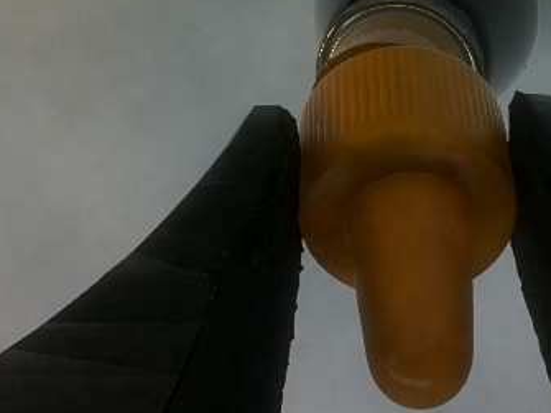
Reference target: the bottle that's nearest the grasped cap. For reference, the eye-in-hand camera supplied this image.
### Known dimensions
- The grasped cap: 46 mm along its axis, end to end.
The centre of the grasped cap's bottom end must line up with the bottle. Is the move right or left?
left
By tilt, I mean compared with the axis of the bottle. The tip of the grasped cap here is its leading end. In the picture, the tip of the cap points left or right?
left
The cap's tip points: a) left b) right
a
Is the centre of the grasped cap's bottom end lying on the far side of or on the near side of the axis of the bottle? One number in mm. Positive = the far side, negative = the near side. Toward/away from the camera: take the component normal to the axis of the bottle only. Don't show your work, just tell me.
-2
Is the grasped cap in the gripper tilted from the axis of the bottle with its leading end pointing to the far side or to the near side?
near side
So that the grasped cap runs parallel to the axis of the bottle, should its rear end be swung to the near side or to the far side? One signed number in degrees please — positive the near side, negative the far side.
9
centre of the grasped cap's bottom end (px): x=401, y=131
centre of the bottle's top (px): x=383, y=115
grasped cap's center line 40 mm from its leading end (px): x=419, y=345
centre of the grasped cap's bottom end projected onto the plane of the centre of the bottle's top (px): x=407, y=113
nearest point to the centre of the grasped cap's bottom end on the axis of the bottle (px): x=376, y=133
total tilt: 17°
